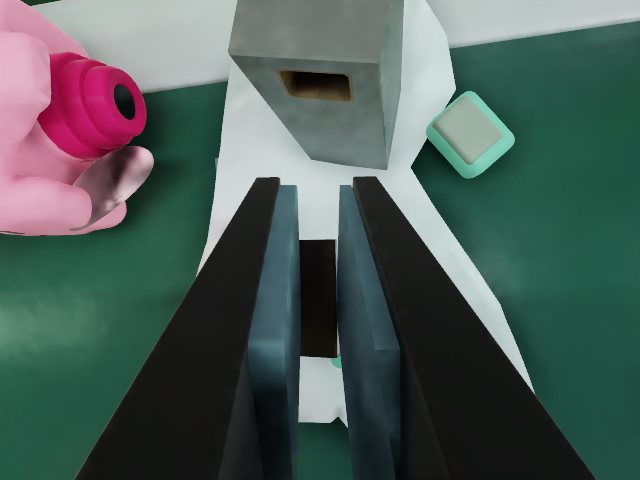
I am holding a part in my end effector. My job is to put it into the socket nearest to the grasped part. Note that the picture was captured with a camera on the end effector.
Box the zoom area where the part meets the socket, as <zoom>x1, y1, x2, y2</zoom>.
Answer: <zoom>210, 10, 600, 400</zoom>
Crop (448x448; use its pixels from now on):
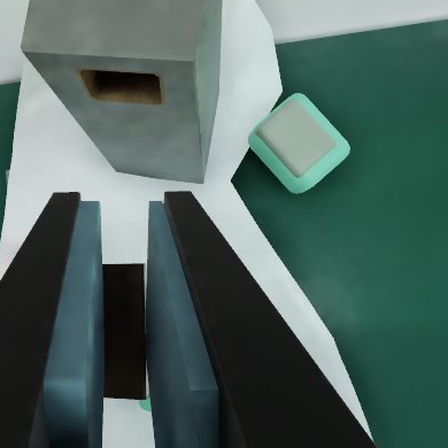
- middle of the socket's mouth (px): [122, 87]
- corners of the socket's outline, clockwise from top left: [74, 68], [158, 74], [165, 105], [92, 99]
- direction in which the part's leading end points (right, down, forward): [-0.02, -1.00, 0.01]
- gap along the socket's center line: 30.7 mm
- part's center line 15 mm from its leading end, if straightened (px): [106, 348]
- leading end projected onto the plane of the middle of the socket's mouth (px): [150, 95]

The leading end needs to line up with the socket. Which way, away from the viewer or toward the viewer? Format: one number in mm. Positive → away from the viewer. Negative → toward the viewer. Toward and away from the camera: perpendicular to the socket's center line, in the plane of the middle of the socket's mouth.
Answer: -0.6

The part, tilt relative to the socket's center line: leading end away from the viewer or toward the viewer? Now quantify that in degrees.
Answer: toward, 1°

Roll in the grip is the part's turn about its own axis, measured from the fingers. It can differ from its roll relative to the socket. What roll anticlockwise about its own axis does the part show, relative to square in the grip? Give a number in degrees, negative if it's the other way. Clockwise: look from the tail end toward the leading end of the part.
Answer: 14

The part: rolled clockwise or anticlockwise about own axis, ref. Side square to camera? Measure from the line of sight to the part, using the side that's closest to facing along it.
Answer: anticlockwise

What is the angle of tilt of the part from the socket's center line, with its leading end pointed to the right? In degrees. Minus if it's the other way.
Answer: -11

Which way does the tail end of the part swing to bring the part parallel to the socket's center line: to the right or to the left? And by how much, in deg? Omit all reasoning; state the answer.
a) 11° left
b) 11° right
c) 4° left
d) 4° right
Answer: a
